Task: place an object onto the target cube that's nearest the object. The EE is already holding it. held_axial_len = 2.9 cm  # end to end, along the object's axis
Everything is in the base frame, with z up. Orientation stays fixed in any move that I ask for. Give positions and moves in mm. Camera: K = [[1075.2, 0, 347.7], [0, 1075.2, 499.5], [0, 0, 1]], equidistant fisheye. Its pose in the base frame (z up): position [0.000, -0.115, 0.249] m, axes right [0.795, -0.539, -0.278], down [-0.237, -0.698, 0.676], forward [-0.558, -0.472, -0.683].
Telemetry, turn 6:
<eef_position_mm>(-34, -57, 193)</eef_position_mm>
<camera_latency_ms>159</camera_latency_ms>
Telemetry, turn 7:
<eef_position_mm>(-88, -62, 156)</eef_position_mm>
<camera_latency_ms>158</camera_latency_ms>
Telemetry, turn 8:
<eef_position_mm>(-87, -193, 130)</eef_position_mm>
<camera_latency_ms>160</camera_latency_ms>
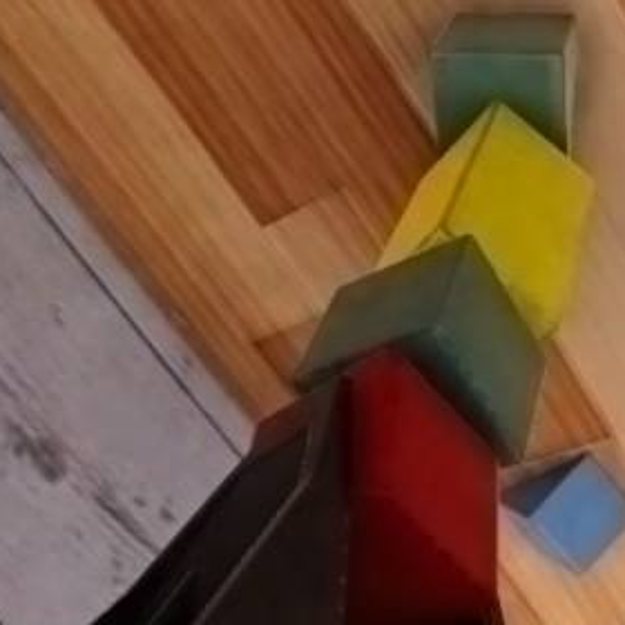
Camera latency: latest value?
160 ms

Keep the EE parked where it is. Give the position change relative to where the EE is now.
(0, 0, 0)
